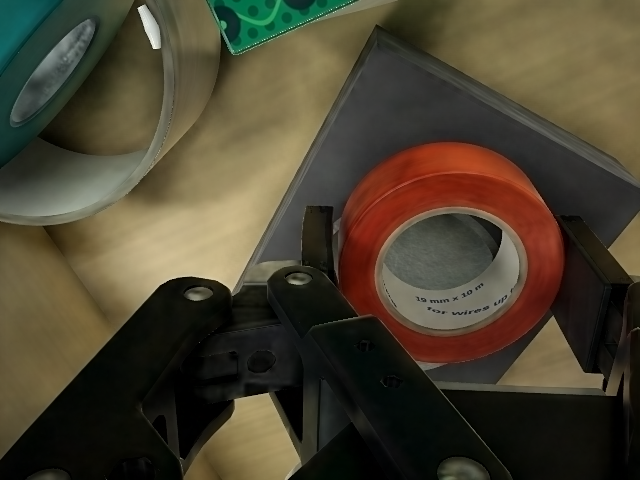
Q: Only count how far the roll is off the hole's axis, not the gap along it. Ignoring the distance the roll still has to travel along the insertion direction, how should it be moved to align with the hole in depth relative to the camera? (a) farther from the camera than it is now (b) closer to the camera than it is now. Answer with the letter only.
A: a

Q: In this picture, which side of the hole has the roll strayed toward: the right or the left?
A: It has strayed toward the right.

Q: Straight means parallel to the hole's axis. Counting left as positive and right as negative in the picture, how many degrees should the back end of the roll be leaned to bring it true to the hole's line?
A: 2°

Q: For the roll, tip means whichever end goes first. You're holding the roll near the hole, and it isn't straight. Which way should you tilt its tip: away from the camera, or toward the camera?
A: away
